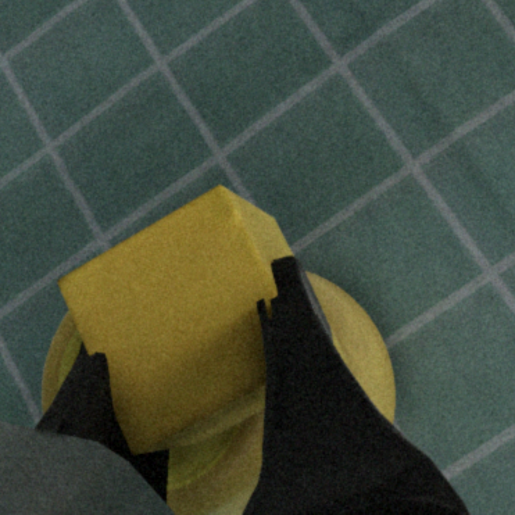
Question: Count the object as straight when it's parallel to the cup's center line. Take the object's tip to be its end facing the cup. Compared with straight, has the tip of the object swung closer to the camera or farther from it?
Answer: farther
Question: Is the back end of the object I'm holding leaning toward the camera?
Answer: Yes.
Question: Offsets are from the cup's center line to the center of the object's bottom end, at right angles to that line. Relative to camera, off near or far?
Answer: Near
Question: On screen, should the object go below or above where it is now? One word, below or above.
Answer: below
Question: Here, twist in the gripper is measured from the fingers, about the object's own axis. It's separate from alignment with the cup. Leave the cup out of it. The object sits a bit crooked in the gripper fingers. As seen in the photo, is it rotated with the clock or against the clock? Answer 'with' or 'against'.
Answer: against
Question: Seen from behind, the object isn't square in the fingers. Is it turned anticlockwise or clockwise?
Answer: anticlockwise
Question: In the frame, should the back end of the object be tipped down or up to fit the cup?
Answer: up
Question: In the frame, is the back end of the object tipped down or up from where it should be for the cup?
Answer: down
